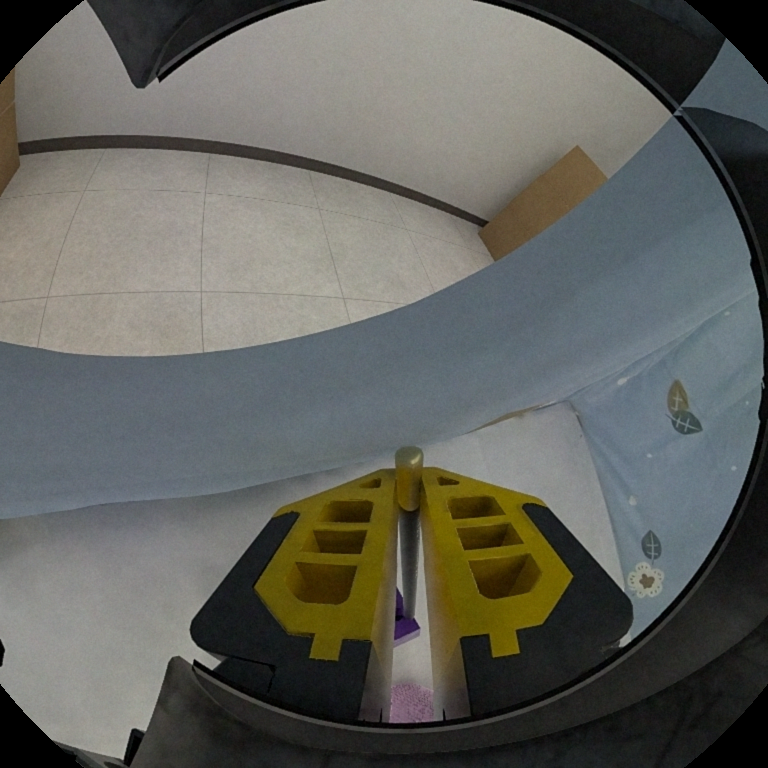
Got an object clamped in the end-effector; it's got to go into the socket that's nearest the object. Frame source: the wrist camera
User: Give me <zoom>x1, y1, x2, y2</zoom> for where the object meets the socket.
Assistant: <zoom>360, 560, 460, 660</zoom>
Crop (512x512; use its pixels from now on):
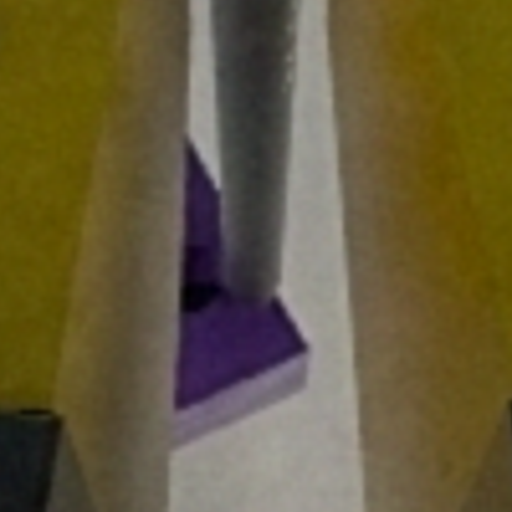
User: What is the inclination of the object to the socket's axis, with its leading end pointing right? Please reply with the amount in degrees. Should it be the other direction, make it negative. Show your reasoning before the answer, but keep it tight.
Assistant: Leading end at [253, 282]
50 mm back along its center line: [254, 180]
If it were straight, that would be at [249, 191]
The difference has a component of 5.2 px right
At about 9.66 px/mm, that's 5.2 / 9.66 = 0.5 mm
Its tail end leans asin(0.5 / 50) = 1° that way, so its leading end points left
So: -1
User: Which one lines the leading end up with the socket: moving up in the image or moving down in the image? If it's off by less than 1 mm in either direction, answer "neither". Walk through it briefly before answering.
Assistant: Leading end at [253, 282], socket at [188, 276]
Gap along the axis ≈ 4.0 mm
Pushed straight in, it lands at [253, 287]
Its miss has a component of 13.4 px down in the image
Scale that way ≈ 6.93 px/mm
Offset = 13.4 / 6.93 = 1.9 mm
So: Up
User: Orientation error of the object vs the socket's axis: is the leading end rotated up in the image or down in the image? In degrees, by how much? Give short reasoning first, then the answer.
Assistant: Leading end at [253, 282]
50 mm back along its center line: [254, 180]
If it were straight, that would be at [249, 191]
The difference has a component of 10.5 px up in the image
At about 8.73 px/mm, that's 10.5 / 8.73 = 1.2 mm
Its tail end leans asin(1.2 / 50) = 1° that way, so its leading end points down in the image
So: Down, 1 deg
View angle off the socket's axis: 12 deg
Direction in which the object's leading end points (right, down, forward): [0.06, 0.79, 0.61]
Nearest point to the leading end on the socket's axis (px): [187, 271]
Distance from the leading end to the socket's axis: 8.6 mm
